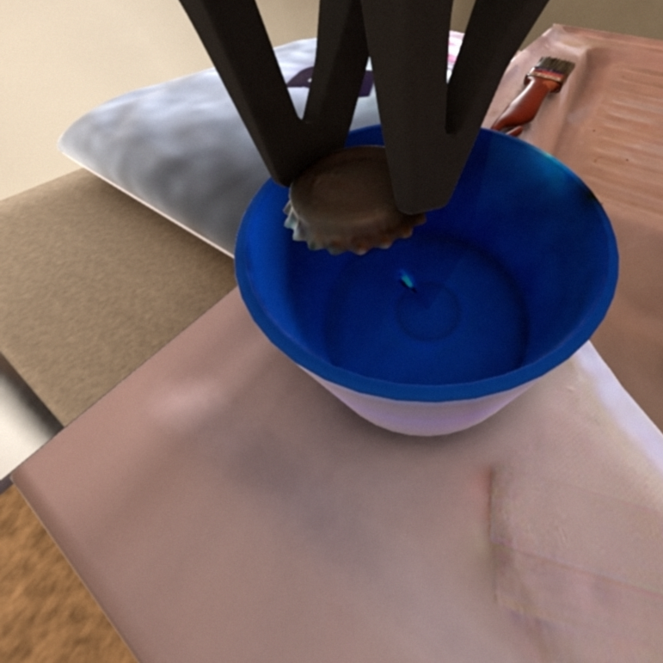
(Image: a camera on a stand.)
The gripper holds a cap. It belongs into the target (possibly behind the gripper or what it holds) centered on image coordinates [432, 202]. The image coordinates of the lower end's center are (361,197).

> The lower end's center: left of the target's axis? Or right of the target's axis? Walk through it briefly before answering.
Lower end at (361,197), target at (432,202)
Gap along the axis ≈ 8.6 mm
Pushed straight in, it lands at (366,224)
Its miss has a component of 66.8 px left
Scale that way ≈ 3.87 px/mm
Offset = 66.8 / 3.87 = 17.3 mm
Final answer: left

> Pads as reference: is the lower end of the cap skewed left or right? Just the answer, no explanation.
left

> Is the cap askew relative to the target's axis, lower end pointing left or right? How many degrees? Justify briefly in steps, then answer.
Lower end at (361,197)
10 mm back along its center line: (352,160)
If it were straight, that would be at (354,160)
The difference has a component of 2.5 px left
At about 5.02 px/mm, that's 2.5 / 5.02 = 0.5 mm
Its back end leans asin(0.5 / 10) = 3° that way, so its lower end points right
Final answer: right, 3°

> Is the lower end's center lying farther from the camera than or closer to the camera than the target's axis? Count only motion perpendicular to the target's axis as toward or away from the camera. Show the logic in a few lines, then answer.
Lower end at (361,197), target at (432,202)
Gap along the axis ≈ 8.6 mm
Pushed straight in, it lands at (366,224)
Its miss has a component of 17.0 px closer to the camera
Scale that way ≈ 2.63 px/mm
Offset = 17.0 / 2.63 = 6.5 mm
Final answer: closer
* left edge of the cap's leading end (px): (284,205)
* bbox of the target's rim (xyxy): [247, 123, 608, 384]
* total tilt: 3°
